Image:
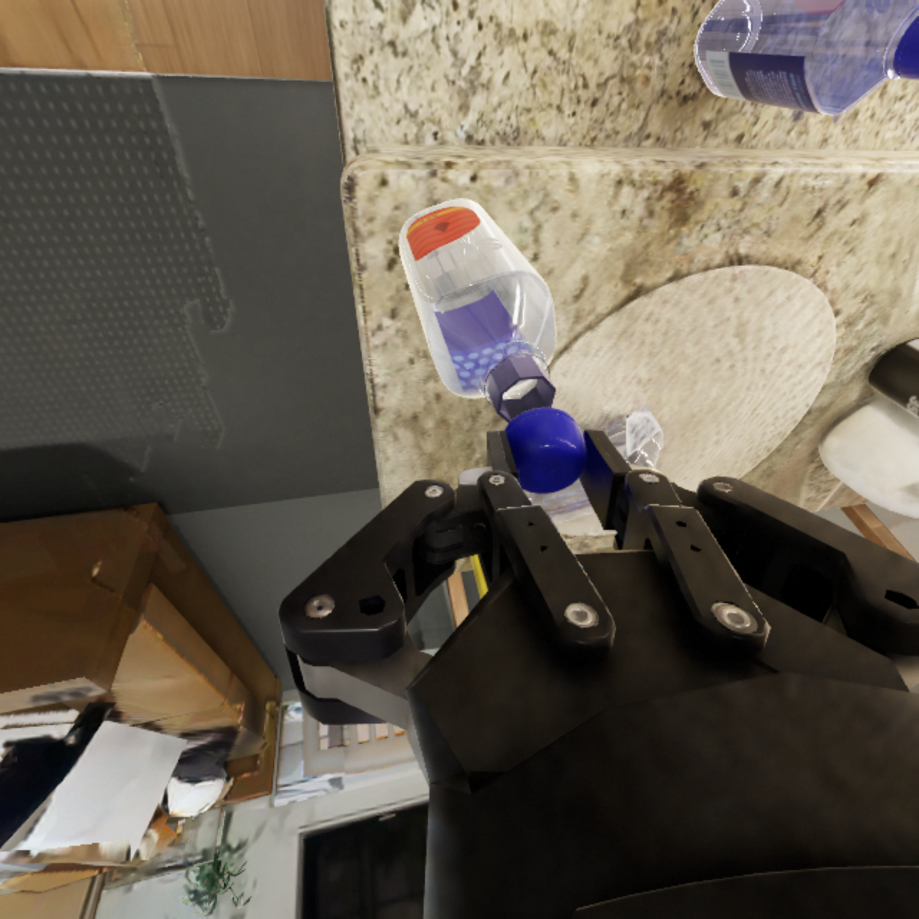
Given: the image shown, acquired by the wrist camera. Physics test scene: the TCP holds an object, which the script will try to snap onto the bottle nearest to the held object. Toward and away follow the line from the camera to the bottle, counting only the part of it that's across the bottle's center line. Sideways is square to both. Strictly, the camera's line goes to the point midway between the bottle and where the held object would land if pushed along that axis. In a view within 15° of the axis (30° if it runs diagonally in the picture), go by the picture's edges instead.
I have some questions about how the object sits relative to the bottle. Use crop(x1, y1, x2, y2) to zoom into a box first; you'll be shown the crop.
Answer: crop(460, 340, 620, 500)
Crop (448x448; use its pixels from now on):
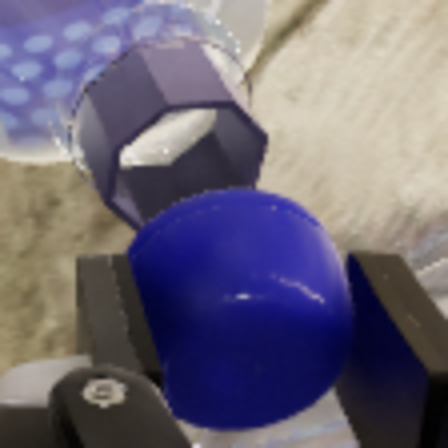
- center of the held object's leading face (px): (223, 268)
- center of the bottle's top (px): (186, 171)
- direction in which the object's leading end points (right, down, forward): [-0.01, -0.71, 0.71]
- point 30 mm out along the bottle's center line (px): (256, 306)
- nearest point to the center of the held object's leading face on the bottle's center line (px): (222, 241)
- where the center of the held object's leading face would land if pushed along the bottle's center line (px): (188, 198)
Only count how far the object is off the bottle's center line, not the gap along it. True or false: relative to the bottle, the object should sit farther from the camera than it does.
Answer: False
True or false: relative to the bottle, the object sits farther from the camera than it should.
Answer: True
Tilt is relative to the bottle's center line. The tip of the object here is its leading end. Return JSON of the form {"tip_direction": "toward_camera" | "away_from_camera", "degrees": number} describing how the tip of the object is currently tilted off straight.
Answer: {"tip_direction": "away_from_camera", "degrees": 5}
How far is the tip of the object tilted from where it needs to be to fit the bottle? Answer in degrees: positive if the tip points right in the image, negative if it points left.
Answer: +10°
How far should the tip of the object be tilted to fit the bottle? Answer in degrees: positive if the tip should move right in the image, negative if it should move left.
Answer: -10°
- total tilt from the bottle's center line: 11°
